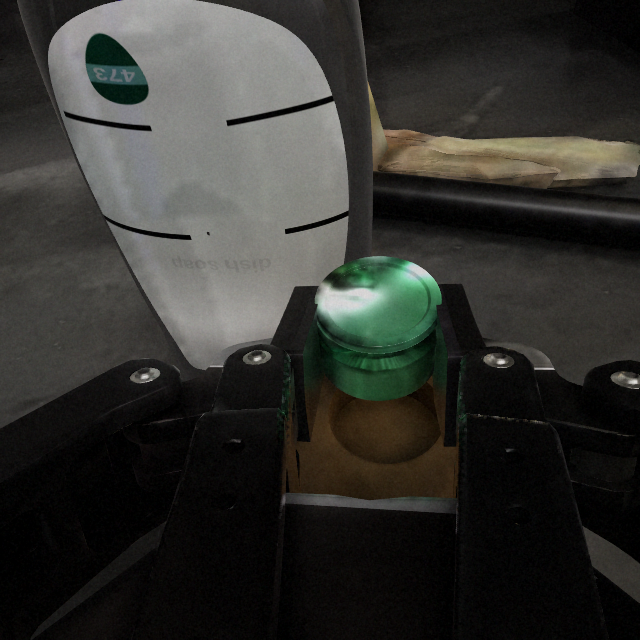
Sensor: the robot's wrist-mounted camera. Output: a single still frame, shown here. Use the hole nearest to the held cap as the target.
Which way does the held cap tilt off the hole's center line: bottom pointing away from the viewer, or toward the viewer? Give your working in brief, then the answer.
Bottom at (378, 351)
10 mm back along its center line: (377, 326)
If it were straight, that would be at (377, 324)
The difference has a component of 1.5 px toward the viewer
At about 2.92 px/mm, that's 1.5 / 2.92 = 0.5 mm
Its back end leans asin(0.5 / 10) = 3° that way, so its bottom points away from the viewer
Final answer: Away
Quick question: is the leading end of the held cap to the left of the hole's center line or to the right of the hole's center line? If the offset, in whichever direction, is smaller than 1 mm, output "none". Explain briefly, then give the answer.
Bottom at (378, 351), hole at (385, 412)
Gap along the axis ≈ 23.5 mm
Pushed straight in, it lands at (379, 405)
Its miss has a component of 6.2 px to the left
Scale that way ≈ 3.5 px/mm
Offset = 6.2 / 3.5 = 1.8 mm
Final answer: Left
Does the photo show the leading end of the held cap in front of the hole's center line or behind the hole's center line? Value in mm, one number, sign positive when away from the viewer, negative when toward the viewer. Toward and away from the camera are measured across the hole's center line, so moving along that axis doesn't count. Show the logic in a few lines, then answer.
Bottom at (378, 351), hole at (385, 412)
Gap along the axis ≈ 23.5 mm
Pushed straight in, it lands at (379, 405)
Its miss has a component of 6.3 px away from the viewer
Scale that way ≈ 2.87 px/mm
Offset = 6.3 / 2.87 = 2.2 mm
Final answer: 2.2
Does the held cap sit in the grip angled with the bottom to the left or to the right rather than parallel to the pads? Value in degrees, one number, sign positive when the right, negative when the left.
0
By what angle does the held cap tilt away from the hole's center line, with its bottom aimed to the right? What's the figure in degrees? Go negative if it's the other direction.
0
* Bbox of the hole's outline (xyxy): [328, 367, 444, 463]
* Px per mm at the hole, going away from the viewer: 2.9
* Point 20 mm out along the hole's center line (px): (385, 367)
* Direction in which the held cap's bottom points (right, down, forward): [0.10, 0.67, 0.74]
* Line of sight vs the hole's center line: 35 degrees
